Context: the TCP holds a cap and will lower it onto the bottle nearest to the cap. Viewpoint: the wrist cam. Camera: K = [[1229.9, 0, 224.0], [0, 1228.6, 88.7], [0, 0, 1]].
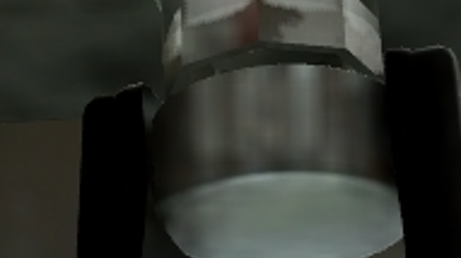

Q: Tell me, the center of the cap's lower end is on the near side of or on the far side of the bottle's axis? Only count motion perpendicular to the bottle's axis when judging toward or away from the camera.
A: Far side
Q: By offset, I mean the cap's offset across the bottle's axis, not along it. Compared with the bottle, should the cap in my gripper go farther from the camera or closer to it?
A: It should go closer to the camera.
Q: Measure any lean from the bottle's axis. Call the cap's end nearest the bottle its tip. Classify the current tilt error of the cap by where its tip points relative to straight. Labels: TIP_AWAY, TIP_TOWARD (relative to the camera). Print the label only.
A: TIP_AWAY
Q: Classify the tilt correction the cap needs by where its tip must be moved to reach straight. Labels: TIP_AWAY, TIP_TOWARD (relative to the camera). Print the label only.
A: TIP_TOWARD
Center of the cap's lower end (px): (281, 129)
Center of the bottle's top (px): (273, 94)
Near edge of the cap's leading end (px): (278, 62)
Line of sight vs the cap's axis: 63°
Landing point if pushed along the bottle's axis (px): (279, 105)
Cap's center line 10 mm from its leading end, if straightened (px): (285, 211)
